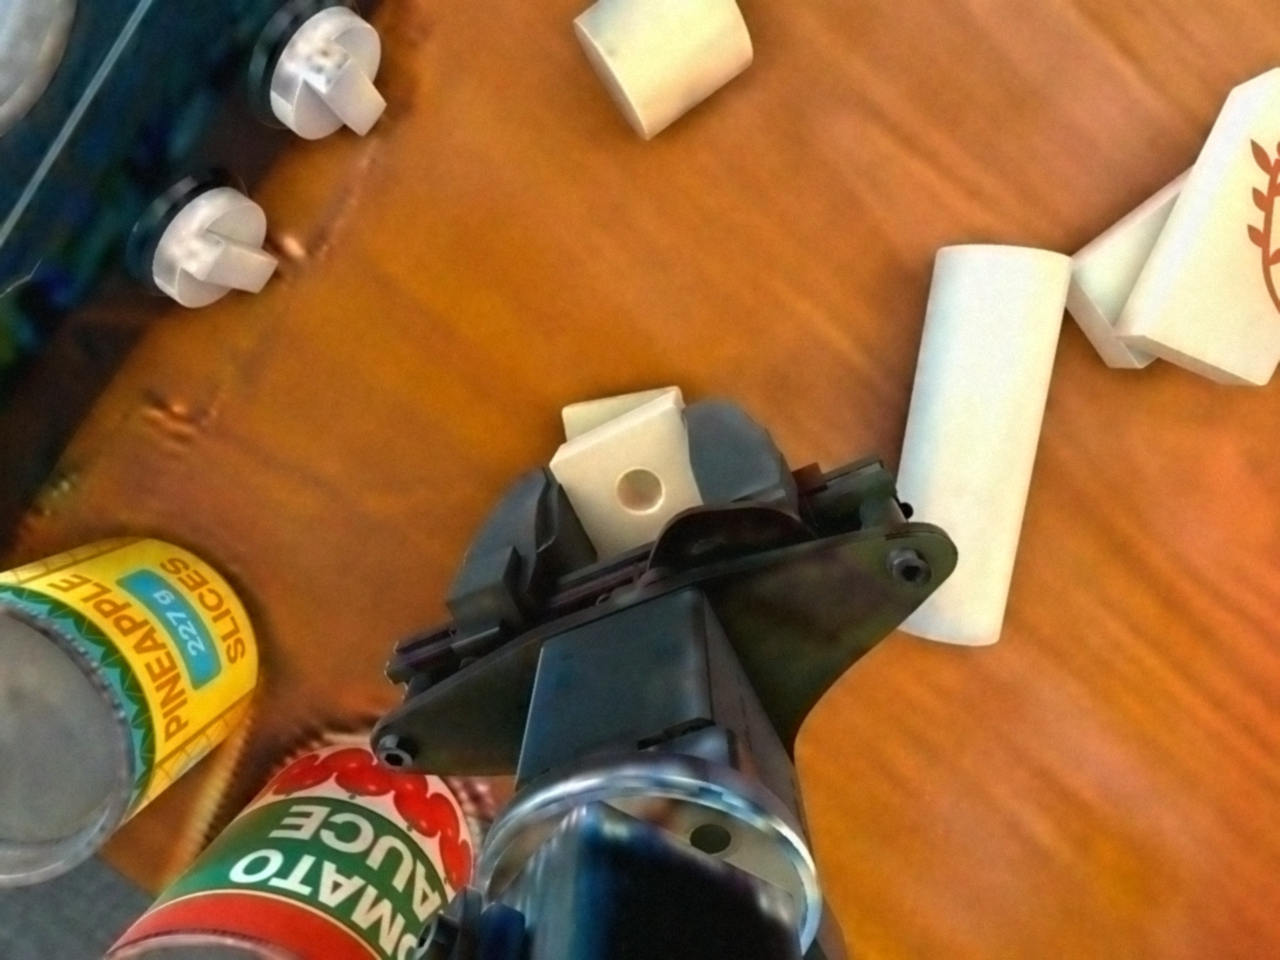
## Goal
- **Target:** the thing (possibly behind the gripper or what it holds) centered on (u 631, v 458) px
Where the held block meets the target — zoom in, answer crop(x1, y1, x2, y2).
crop(510, 350, 790, 630)
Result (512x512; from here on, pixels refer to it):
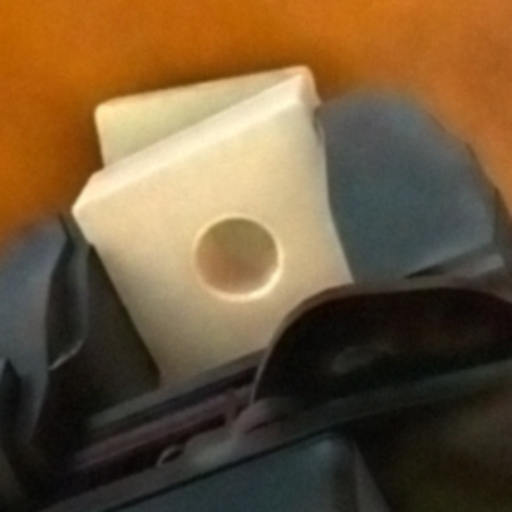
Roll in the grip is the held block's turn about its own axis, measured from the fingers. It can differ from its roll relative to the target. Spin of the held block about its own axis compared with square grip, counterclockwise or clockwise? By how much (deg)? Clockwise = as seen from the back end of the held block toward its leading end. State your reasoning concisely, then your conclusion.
Across its leading end, its midline runs from x=142, y=272 to x=357, y=172
Square in the fingers, that would run from x=139, y=267 to x=359, y=177
So it's rolled about 3° counterclockwise
=> Counterclockwise, 3°
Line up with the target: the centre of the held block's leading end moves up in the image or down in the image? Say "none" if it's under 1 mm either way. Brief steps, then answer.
Leading end at x=247, y=223, target at x=221, y=198
Gap along the axis ≈ 6.6 mm
Pushed straight on, it lands at x=249, y=216
Its miss has a component of 18.2 px down in the image
Scale that way ≈ 7.45 px/mm
Offset = 18.2 / 7.45 = 2.4 mm
=> Up
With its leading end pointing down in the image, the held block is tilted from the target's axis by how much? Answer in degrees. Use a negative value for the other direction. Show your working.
Leading end at x=247, y=223
10 mm back along its center line: x=241, y=248
If it were straight, that would be at x=245, y=234
The difference has a component of 14.5 px down in the image
At about 8.06 px/mm, that's 14.5 / 8.06 = 1.8 mm
Its back end leans asin(1.8 / 10) = 10° that way, so its leading end points up in the image
=> -10
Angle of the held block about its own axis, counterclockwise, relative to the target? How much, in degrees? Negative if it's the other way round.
17
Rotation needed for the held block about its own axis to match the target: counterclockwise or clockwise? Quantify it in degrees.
Clockwise, 17°
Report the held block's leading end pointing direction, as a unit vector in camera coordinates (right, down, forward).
[0.08, -0.32, 0.94]
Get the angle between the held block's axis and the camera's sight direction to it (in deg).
19°
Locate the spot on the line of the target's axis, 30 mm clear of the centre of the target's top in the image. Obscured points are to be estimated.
x=209, y=229
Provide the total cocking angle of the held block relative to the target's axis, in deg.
11°
